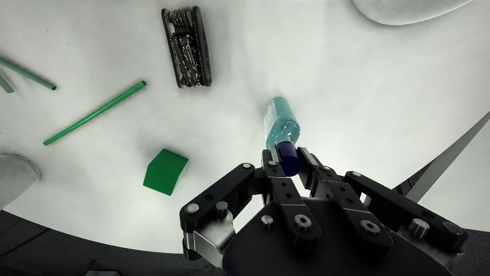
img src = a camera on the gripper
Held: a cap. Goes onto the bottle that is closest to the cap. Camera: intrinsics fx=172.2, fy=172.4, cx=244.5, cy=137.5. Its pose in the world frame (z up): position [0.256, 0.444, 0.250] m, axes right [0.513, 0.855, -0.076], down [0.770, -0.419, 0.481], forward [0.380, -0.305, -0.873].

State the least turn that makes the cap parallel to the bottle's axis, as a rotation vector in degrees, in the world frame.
[0, 0, 0]
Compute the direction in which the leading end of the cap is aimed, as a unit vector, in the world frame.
[0.00, 0.01, -1.00]
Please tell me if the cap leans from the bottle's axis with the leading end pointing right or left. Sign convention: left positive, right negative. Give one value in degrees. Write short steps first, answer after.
Leading end at (284, 150)
20 mm back along its center line: (287, 162)
If it were straight, that would be at (287, 162)
The difference has a component of 0.2 px left
At about 1.14 px/mm, that's 0.2 / 1.14 = 0.2 mm
Its tail end leans asin(0.2 / 20) = 1° that way, so its leading end points right
Answer: -1
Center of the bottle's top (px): (282, 141)
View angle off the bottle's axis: 31 degrees
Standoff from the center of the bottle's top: 15.1 mm
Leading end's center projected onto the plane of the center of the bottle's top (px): (283, 142)
